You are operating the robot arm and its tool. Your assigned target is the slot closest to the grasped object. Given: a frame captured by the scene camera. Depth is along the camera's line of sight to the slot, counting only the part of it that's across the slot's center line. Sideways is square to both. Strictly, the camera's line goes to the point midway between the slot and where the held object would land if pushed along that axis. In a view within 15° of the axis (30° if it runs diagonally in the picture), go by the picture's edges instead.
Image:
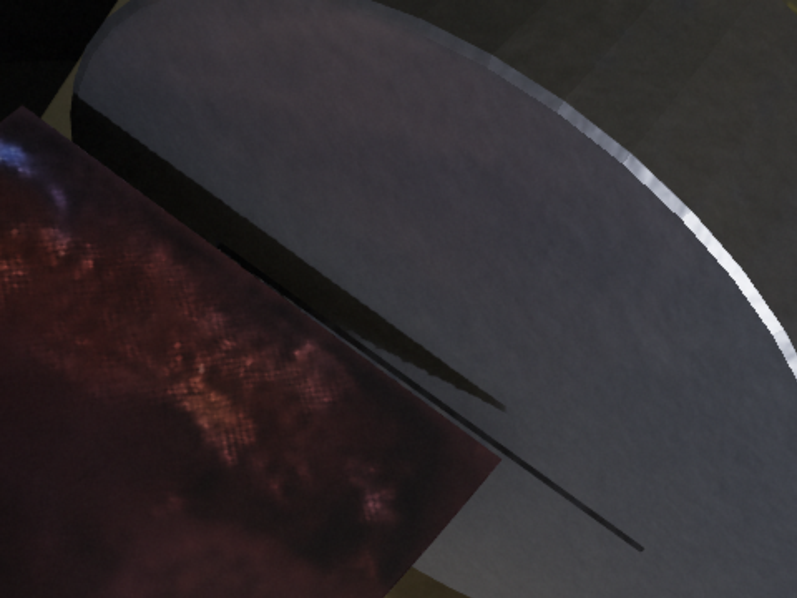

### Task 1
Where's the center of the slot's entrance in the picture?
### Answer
(436, 401)
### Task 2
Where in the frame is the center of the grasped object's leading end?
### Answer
(270, 288)
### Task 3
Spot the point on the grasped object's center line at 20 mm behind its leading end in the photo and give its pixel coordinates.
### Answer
(172, 384)
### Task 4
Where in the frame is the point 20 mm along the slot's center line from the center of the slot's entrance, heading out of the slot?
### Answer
(362, 495)
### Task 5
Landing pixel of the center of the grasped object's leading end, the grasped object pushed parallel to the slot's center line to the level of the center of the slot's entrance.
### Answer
(302, 256)
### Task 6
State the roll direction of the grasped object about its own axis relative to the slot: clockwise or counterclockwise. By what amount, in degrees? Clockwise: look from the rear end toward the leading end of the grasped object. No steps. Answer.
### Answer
0°
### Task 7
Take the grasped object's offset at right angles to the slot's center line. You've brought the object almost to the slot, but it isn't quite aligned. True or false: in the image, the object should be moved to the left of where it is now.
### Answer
False
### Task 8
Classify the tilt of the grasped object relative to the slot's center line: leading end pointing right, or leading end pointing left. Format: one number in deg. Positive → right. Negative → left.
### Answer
1
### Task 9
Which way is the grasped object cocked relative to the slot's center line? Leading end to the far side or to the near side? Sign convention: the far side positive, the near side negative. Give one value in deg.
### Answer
-1
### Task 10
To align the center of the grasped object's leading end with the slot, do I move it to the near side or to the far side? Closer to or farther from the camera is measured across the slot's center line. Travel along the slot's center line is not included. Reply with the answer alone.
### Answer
Far side
